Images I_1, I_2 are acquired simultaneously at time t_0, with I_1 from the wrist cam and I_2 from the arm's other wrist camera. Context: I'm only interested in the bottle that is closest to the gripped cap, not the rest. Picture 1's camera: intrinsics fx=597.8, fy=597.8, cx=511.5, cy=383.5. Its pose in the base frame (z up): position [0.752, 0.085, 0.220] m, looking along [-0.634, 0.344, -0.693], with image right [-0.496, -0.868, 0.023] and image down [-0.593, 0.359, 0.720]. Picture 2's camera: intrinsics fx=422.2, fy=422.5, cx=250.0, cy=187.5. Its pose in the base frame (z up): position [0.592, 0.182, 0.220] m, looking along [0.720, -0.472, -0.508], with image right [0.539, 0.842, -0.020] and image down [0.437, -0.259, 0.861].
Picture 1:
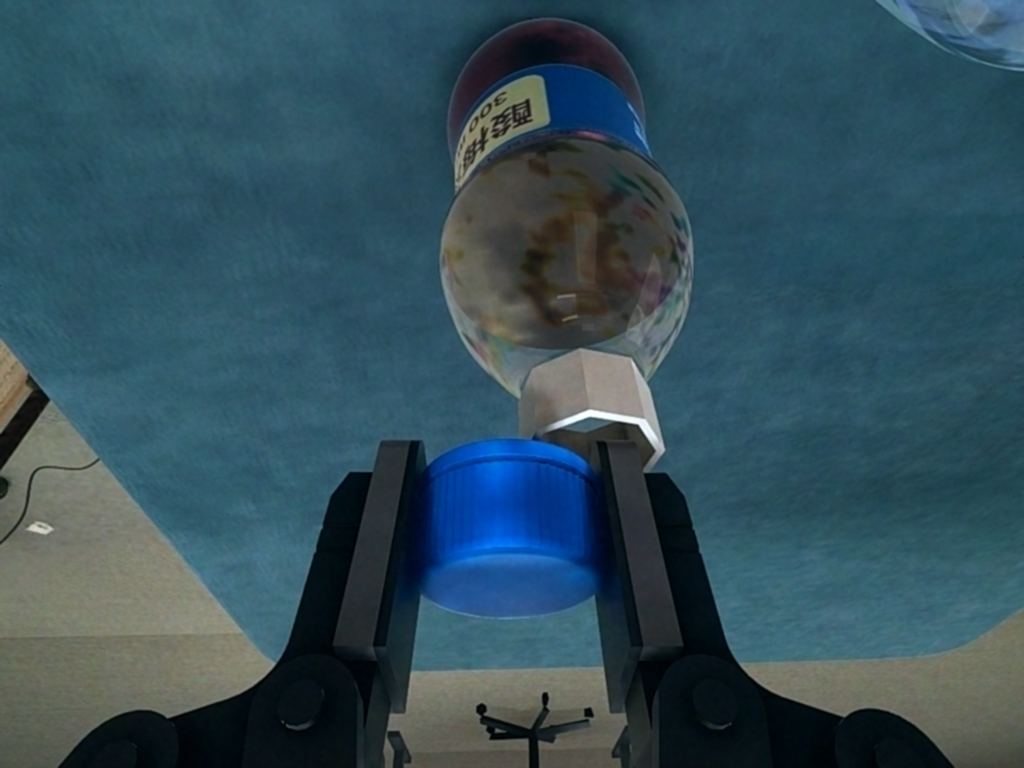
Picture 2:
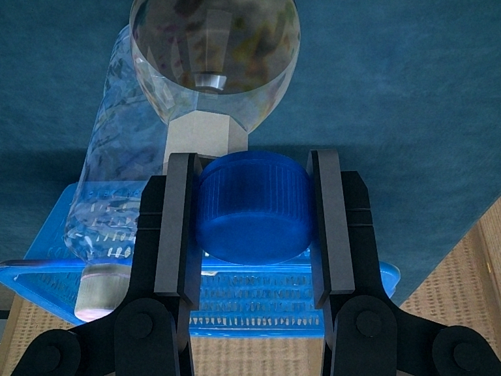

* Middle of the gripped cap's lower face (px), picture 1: (508, 487)
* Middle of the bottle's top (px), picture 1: (591, 457)
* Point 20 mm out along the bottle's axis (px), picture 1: (606, 562)
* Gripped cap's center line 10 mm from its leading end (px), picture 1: (508, 541)
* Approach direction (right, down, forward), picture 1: [-0.02, -0.72, 0.69]
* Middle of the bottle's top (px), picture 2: (203, 178)
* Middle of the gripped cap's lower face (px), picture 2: (254, 185)
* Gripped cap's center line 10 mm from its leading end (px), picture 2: (254, 216)
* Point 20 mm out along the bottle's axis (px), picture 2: (198, 242)
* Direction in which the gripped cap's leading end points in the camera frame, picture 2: [0.01, -0.82, 0.57]
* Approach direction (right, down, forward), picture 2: [0.02, -0.86, 0.51]
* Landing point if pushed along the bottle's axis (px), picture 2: (254, 172)
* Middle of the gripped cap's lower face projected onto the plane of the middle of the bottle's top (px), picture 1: (507, 467)
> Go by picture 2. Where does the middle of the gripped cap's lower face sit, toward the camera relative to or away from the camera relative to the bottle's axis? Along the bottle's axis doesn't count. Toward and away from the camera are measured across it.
Toward
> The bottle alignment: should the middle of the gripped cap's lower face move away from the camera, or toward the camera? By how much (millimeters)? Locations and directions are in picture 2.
Away, 4 mm
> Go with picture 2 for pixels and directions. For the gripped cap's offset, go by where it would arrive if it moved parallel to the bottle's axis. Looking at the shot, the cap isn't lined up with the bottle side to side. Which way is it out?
Right
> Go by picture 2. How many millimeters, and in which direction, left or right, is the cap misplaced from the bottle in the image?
14 mm, right
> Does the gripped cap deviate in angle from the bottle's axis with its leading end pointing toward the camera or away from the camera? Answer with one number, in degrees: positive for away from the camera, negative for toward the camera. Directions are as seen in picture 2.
4
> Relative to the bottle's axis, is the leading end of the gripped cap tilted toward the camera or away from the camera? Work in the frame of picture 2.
Away
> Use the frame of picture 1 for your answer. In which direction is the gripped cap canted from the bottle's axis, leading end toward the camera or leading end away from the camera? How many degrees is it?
Toward, 4°
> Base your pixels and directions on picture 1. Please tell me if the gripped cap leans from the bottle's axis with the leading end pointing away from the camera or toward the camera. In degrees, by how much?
Toward, 4°
